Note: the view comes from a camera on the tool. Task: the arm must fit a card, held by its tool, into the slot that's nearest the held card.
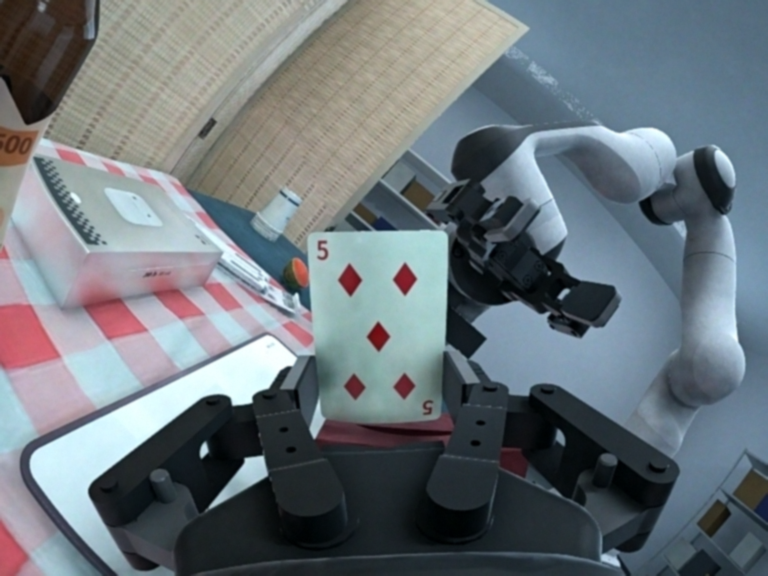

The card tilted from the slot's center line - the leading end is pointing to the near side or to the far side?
Far side
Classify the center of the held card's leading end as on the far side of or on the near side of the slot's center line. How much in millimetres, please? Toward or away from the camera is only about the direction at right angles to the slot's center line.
Near side, 4.5 mm
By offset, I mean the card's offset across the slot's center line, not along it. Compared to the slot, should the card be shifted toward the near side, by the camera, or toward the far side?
Toward the far side, 4.5 mm.
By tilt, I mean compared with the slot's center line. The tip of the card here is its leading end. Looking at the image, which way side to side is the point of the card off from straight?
Right
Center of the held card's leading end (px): (380, 421)
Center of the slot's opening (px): (419, 432)
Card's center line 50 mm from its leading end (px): (378, 320)
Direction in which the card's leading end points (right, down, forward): [0.01, 0.97, 0.23]
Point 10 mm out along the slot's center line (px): (421, 413)
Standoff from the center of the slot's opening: 5.8 mm
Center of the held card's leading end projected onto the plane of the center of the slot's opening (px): (379, 432)
